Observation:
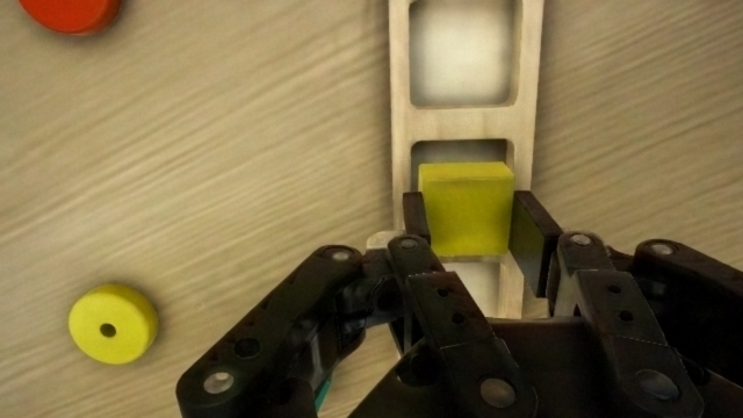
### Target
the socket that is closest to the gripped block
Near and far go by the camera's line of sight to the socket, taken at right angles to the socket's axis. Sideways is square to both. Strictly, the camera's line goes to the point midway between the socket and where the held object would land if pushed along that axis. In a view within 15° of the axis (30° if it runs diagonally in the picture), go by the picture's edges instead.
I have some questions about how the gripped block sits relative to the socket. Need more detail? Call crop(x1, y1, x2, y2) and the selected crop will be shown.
crop(320, 90, 540, 310)
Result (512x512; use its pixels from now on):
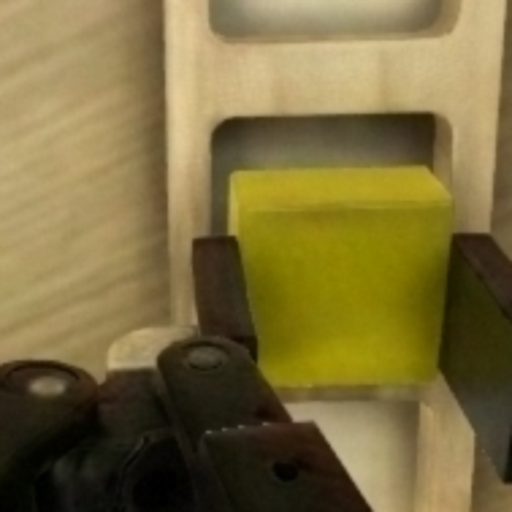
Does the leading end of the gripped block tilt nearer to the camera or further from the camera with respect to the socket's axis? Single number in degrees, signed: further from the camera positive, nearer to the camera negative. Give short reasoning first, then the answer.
Leading end at (323, 256)
10 mm back along its center line: (334, 280)
If it were straight, that would be at (333, 274)
The difference has a component of 6.8 px further from the camera
At about 6.03 px/mm, that's 6.8 / 6.03 = 1.1 mm
Its tail end leans asin(1.1 / 10) = 6° that way, so its leading end points nearer to the camera
So: -6
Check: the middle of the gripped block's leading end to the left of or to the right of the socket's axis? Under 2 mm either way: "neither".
left
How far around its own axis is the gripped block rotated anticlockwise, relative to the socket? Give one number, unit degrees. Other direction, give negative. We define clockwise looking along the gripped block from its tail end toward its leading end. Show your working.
Across its leading end, its midline runs from (227, 258) to (419, 253)
Matched to the socket, that would run from (227, 259) to (419, 253)
So it's rolled about 0°
So: 0
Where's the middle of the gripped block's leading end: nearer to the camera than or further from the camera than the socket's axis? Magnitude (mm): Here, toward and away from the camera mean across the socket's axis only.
2.1 mm further
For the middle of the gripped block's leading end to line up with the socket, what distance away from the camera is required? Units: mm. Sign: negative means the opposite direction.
-2.1
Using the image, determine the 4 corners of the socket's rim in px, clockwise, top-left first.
(209, 117), (454, 111), (440, 338), (210, 342)
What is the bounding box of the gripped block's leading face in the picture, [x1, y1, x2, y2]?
[226, 164, 428, 341]
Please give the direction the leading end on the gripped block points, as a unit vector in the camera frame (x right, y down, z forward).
[0.00, -0.40, 0.91]
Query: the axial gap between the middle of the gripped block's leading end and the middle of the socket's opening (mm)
4.0
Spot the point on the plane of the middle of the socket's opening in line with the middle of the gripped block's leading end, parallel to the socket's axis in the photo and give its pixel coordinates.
(320, 249)
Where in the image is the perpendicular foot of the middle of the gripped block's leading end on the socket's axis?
(332, 237)
